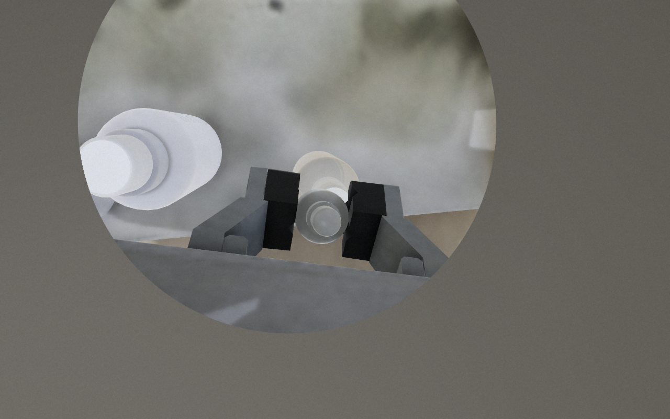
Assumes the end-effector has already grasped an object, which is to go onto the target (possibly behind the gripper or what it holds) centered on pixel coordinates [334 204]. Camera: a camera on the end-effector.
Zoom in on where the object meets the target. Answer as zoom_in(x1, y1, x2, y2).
zoom_in(260, 150, 380, 270)
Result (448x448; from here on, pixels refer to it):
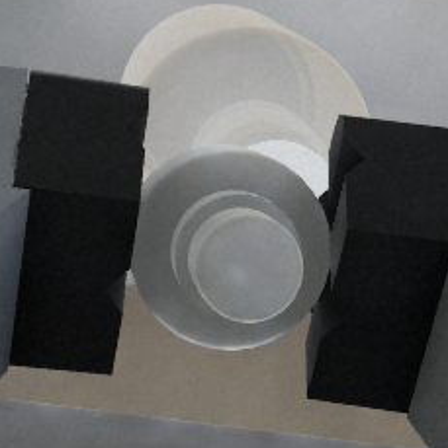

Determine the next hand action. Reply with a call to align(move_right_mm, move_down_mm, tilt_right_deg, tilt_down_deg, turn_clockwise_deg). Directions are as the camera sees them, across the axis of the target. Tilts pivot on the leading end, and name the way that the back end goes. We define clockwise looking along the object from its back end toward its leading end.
align(5.0, -2.5, -2, 3, 0)
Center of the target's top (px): (277, 204)
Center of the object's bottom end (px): (219, 238)
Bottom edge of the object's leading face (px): (220, 331)
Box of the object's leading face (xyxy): [124, 144, 313, 331]
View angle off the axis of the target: 8°
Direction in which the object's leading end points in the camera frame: [-0.10, -0.07, 0.99]

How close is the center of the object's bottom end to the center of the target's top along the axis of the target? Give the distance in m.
Unclear from nearly end-on: about 0.0000 to 0.0200 m. A side view would help.
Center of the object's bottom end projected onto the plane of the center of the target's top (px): (218, 233)
